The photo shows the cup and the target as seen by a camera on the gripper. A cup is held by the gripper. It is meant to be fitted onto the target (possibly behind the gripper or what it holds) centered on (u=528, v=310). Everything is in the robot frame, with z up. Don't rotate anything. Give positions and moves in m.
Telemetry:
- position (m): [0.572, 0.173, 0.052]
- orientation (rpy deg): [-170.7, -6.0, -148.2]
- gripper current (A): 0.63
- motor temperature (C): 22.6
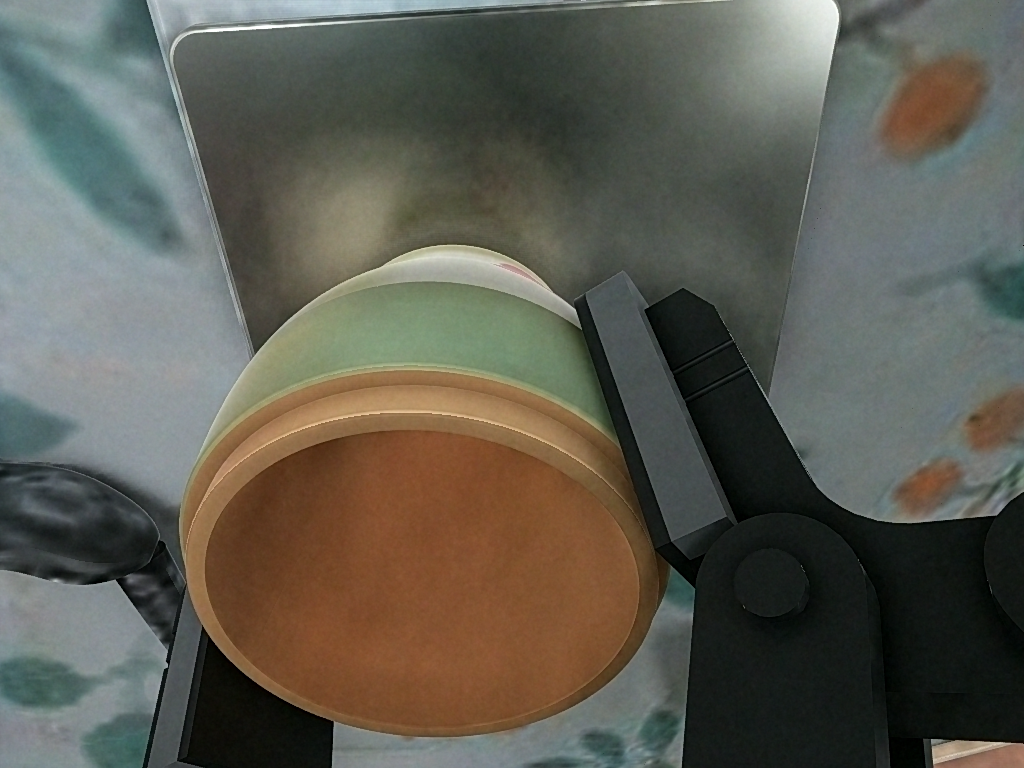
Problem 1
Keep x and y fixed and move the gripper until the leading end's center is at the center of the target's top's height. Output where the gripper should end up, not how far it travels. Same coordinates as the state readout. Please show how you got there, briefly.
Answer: Now at [0.572, 0.173, 0.052]
Move by [0.000, 0.000, -0.006]
x: 0.572 + 0.000 = 0.572
y: 0.173 + 0.000 = 0.173
z: 0.052 - 0.006 = 0.046
=> [0.572, 0.173, 0.046]
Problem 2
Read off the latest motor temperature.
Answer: 22.6 C
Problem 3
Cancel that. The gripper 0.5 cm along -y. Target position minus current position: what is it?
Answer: [0.000, -0.005, 0.000]
